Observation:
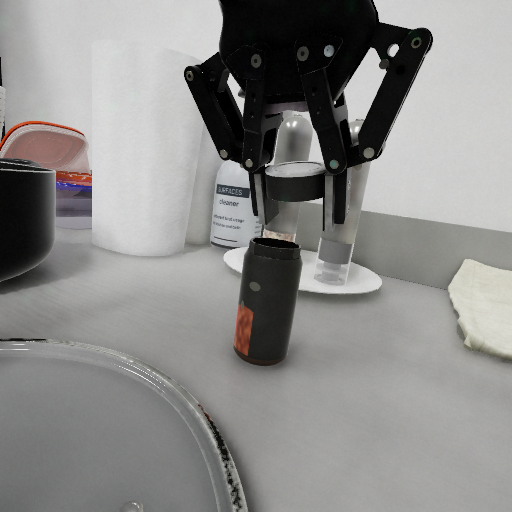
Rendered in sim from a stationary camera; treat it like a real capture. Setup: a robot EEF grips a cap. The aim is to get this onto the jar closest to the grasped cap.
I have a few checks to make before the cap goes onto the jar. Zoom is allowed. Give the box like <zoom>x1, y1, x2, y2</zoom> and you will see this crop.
<zoom>230, 140, 370, 280</zoom>
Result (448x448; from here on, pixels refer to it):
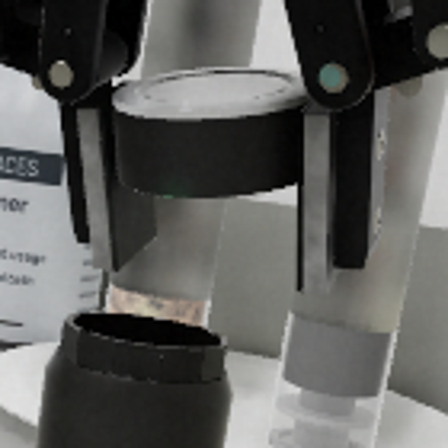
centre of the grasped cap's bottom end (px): (217, 169)
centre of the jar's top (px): (146, 329)
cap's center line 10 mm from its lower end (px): (216, 120)
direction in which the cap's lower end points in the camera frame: [0.08, 0.89, 0.44]
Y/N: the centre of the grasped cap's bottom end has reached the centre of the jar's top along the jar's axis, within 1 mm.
no
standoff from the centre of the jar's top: 35 mm
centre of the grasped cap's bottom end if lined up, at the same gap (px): (170, 163)
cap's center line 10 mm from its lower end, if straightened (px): (225, 119)
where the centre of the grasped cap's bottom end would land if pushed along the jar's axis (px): (191, 334)
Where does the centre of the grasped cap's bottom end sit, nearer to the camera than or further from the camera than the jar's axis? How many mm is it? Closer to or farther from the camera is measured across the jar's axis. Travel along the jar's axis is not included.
Can't tell exactly from this view: somewhere between 4 mm nearer and 12 mm further. I'd look again from closer, or from another side.
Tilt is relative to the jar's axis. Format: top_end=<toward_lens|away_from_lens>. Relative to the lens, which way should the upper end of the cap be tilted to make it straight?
top_end=away_from_lens
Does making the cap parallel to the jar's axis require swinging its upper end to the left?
no
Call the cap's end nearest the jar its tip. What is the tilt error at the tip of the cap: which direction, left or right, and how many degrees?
Right, 10.4°
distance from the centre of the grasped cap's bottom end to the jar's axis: 10 mm
